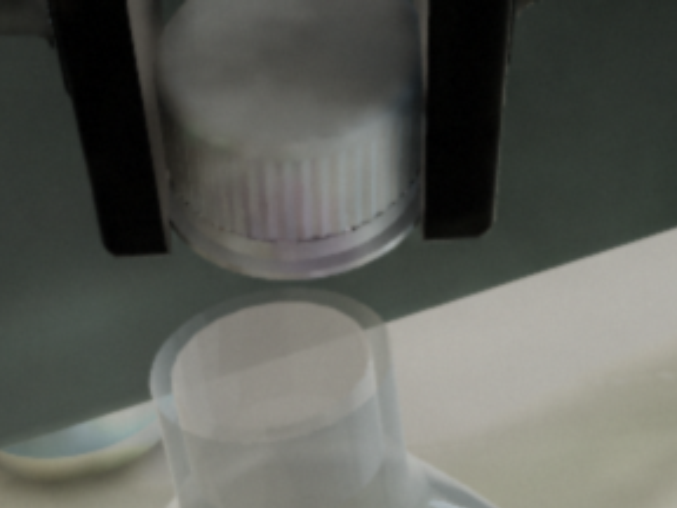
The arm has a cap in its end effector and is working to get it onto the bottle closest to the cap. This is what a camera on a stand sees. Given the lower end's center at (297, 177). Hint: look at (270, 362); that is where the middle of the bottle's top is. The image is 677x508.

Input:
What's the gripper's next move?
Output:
Tilt the cap's back end 4.1° left and 13.1° away from the camera, pivoting on its lower end. Shift the cap 6 mm left and 5 mm away from the camera. Then push it straight on.
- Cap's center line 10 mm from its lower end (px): (292, 100)
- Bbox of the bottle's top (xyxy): [170, 301, 370, 428]
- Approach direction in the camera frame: [0.20, 0.68, 0.71]
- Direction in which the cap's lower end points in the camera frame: [0.11, 0.51, 0.85]
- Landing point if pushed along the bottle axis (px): (330, 378)
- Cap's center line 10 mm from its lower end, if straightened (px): (282, 87)
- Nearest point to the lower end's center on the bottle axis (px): (232, 164)
